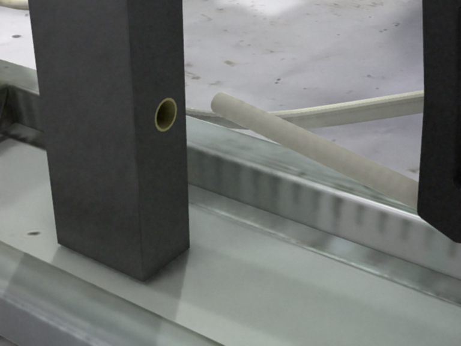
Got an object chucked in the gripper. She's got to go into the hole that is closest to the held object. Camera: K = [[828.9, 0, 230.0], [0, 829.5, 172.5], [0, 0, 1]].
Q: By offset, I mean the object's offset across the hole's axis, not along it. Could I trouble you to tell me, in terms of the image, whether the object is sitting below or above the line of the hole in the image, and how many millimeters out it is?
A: Above, 9 mm
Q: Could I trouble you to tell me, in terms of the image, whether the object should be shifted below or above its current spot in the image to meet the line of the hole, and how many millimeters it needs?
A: Below, 9 mm
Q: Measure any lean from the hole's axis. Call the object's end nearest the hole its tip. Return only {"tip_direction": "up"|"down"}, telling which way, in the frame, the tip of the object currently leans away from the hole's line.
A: {"tip_direction": "up"}
